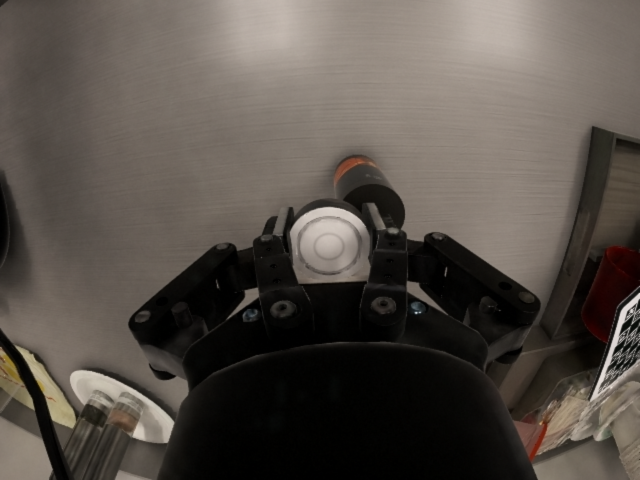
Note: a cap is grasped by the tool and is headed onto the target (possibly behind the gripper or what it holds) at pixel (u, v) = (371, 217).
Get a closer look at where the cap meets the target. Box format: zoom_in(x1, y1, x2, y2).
zoom_in(210, 140, 430, 360)
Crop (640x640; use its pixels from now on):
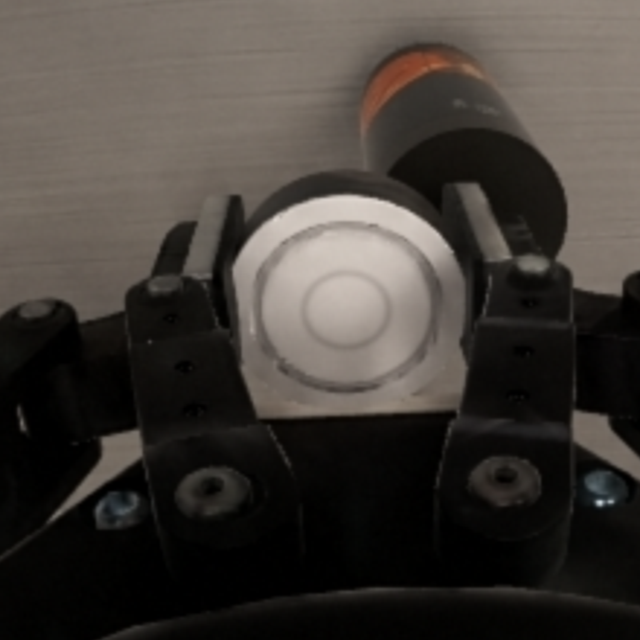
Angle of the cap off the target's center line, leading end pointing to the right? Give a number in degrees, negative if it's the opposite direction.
0
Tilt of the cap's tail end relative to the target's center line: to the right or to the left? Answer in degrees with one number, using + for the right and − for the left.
0
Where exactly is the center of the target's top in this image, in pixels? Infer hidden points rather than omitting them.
(470, 224)
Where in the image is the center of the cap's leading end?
(345, 277)
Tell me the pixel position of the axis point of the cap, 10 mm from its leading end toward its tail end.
(346, 303)
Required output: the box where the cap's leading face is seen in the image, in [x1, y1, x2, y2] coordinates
[232, 169, 459, 373]
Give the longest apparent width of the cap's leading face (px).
227
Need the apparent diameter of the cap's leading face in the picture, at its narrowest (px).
203
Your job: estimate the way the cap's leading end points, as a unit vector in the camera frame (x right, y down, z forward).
[0.02, -0.46, 0.89]
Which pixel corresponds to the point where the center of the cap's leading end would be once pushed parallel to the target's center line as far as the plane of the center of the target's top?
(344, 227)
